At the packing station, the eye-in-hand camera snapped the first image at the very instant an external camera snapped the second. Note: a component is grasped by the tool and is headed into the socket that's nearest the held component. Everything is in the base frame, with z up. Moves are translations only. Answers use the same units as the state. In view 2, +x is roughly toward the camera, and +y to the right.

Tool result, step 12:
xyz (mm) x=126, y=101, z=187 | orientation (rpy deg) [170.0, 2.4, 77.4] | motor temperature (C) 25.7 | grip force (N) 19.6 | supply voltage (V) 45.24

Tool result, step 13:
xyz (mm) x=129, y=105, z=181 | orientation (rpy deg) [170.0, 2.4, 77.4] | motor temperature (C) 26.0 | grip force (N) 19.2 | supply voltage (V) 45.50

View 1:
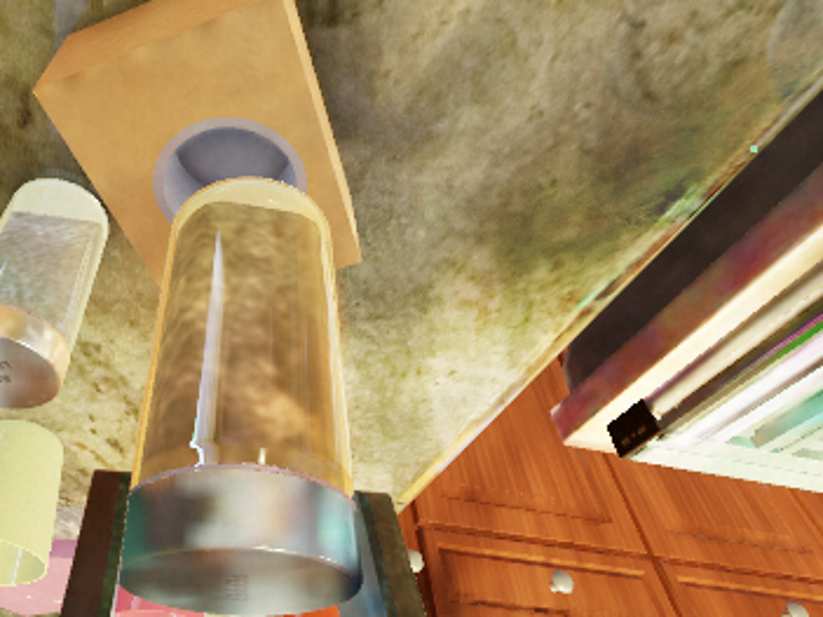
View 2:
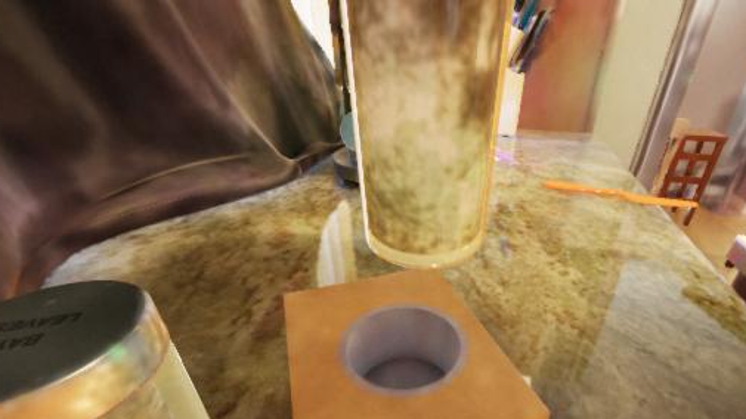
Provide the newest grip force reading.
19.2 N
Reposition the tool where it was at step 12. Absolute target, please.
x=126, y=101, z=187
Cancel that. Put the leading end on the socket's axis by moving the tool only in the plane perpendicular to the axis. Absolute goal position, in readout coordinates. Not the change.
x=141, y=97, z=181
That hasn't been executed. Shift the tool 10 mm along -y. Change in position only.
x=0, y=-10, z=0
